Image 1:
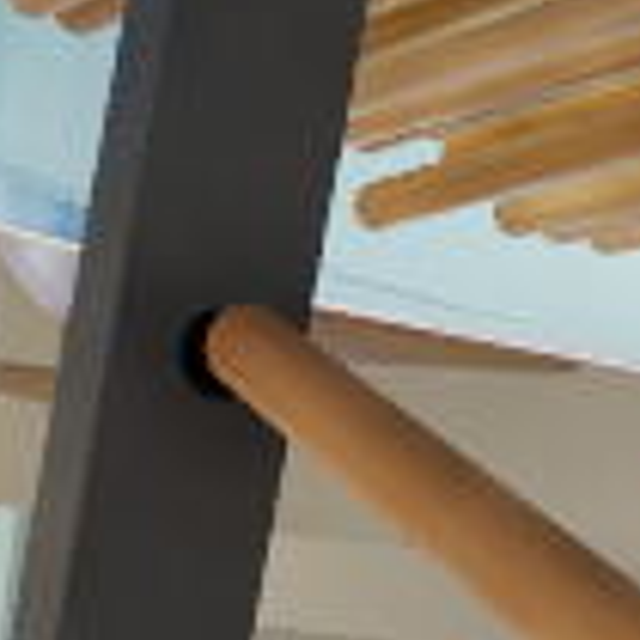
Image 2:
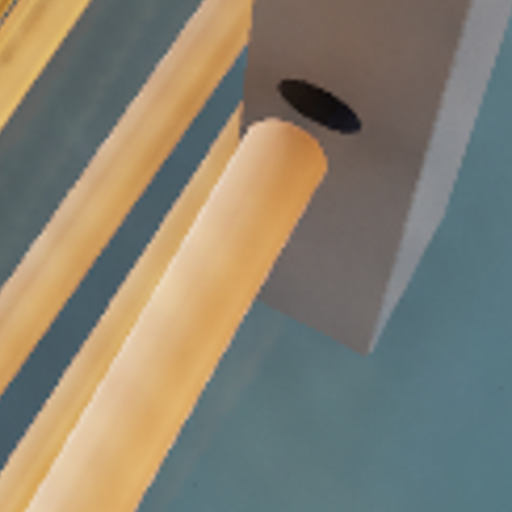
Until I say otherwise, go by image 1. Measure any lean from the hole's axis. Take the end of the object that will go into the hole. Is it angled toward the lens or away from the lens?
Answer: Away from the lens
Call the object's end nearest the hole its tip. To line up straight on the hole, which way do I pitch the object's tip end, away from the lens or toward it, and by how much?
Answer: Toward the lens, 6°
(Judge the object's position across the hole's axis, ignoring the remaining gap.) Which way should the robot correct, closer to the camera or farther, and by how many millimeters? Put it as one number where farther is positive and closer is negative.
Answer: -1 mm
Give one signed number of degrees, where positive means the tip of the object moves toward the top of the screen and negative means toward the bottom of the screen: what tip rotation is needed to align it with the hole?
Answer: -12
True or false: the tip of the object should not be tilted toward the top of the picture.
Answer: True
